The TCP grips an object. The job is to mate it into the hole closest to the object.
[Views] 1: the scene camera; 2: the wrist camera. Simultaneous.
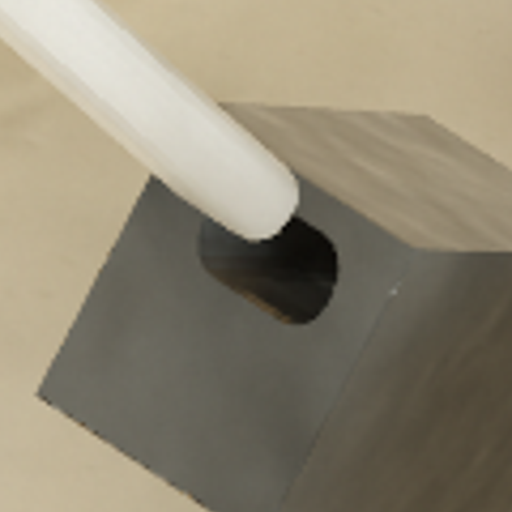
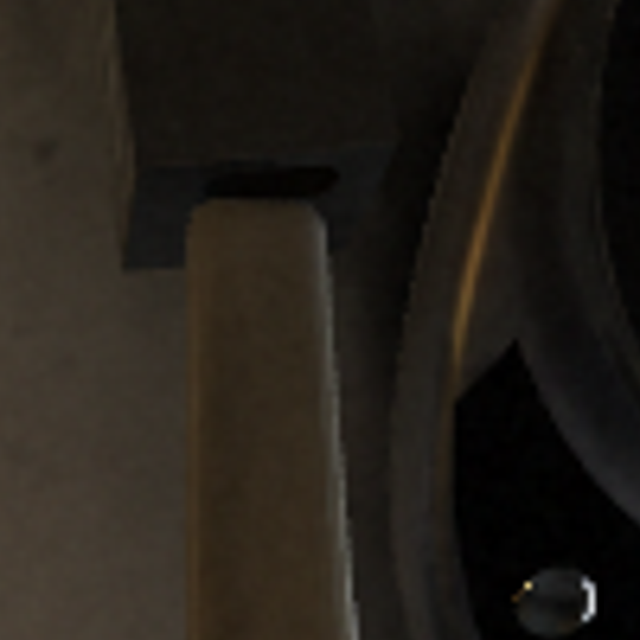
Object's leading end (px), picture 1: (246, 193)
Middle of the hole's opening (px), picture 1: (268, 255)
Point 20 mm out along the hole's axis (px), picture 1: (178, 252)
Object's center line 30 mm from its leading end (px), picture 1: (117, 85)
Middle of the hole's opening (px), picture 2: (269, 186)
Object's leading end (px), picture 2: (255, 210)
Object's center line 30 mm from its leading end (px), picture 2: (263, 446)
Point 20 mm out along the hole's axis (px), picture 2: (300, 350)
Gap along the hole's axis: 4.8 mm
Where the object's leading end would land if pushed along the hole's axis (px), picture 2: (247, 171)
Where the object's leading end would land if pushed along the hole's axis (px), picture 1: (268, 194)
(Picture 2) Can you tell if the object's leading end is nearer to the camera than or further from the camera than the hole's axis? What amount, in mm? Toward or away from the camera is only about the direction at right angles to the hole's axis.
Nearer, 5.8 mm
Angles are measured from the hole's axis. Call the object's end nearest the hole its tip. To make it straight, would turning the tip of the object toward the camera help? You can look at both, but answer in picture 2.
Yes
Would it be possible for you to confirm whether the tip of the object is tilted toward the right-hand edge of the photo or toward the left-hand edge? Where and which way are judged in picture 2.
It is tilted toward the right-hand edge.
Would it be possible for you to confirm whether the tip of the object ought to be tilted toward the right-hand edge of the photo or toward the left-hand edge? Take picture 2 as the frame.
It ought to be tilted toward the left-hand edge.
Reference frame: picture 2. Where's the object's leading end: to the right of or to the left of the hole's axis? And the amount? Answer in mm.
Left, 2.0 mm
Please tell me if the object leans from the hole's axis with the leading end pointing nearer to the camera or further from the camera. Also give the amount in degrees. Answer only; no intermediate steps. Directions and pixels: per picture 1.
Nearer, 1°
